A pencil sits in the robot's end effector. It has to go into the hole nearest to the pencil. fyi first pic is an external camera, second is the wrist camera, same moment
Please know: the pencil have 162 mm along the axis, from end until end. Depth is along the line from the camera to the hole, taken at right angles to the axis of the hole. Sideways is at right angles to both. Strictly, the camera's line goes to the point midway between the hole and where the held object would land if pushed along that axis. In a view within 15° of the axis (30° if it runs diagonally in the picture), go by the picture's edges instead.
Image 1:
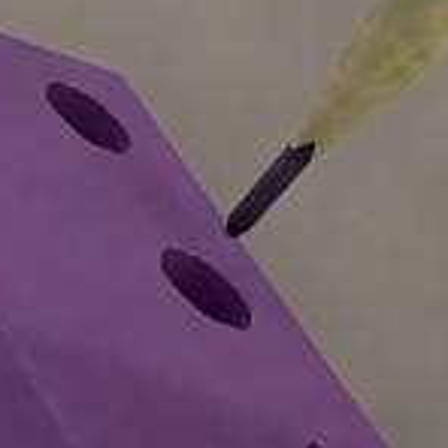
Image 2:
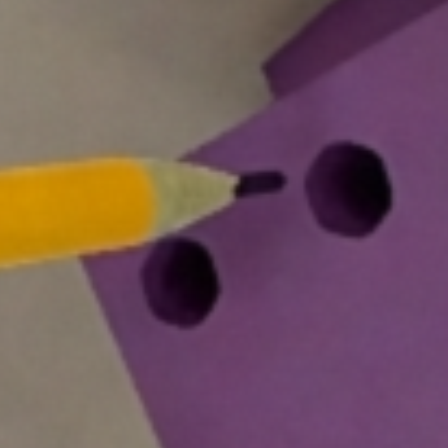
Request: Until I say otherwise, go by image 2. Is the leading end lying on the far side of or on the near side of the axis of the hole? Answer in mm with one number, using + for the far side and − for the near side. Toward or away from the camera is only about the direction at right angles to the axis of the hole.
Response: 4.9
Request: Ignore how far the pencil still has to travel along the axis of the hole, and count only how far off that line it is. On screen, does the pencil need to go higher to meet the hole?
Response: No
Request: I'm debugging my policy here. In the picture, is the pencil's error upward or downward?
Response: Upward
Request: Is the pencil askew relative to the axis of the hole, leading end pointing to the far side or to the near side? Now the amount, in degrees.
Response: 0°
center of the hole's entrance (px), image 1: (206, 288)
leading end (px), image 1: (229, 234)
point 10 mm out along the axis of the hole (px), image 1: (288, 194)
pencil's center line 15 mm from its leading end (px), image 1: (352, 92)
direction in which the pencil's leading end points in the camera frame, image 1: [-0.56, 0.71, 0.43]
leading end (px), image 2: (282, 179)
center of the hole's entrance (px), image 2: (348, 189)
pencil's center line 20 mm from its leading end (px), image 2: (162, 196)
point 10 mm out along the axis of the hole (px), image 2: (291, 198)
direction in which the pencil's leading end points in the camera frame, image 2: [0.67, -0.02, 0.74]
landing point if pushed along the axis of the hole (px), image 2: (297, 177)
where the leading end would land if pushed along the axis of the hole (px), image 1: (207, 259)
